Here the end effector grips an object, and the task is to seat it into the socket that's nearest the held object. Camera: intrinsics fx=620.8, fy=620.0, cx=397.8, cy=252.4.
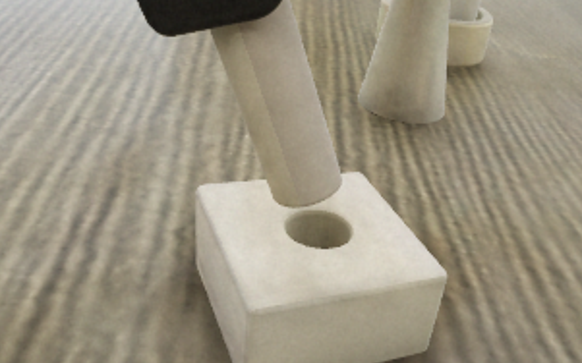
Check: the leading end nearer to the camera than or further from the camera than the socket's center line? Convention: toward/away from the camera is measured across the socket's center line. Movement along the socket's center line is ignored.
Nearer
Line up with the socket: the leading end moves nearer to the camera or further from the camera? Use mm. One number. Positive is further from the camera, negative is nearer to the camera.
+9.2
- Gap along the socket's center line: 11.1 mm
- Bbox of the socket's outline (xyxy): [285, 208, 351, 246]
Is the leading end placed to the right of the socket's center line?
No
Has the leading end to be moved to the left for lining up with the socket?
No
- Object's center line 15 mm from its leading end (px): (271, 73)
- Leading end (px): (308, 191)
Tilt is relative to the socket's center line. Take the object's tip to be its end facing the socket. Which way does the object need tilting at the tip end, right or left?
Left
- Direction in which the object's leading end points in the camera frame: [0.20, 0.80, 0.56]
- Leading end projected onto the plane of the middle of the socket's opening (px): (300, 262)
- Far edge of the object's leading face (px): (311, 174)
